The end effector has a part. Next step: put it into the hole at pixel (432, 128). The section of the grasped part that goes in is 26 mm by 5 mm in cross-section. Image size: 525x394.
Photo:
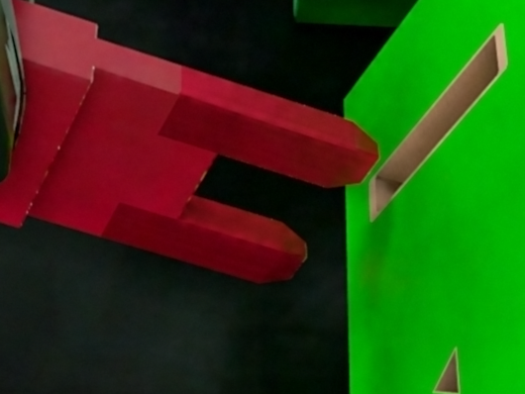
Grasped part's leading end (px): (333, 214)
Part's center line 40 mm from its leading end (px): (25, 120)
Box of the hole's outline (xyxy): [375, 33, 499, 214]
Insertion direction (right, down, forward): [0.95, 0.25, 0.18]
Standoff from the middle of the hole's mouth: 3 mm
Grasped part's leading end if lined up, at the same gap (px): (407, 121)
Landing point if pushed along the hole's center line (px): (356, 221)

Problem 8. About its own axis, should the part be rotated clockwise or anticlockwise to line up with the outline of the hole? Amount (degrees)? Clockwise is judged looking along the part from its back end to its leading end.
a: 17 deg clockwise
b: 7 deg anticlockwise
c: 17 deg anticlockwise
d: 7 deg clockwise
d

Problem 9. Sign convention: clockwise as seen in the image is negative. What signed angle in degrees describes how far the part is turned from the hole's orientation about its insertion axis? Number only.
7

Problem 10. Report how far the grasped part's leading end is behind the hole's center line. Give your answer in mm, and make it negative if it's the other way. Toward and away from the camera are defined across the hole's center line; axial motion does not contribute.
+13

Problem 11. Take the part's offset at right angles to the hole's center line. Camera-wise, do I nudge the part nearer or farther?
nearer

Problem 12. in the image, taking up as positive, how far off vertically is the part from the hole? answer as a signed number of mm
-13 mm

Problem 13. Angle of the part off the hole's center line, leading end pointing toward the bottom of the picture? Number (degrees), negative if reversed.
+1

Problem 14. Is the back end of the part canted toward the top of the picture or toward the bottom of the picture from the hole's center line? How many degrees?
Up, 1 deg
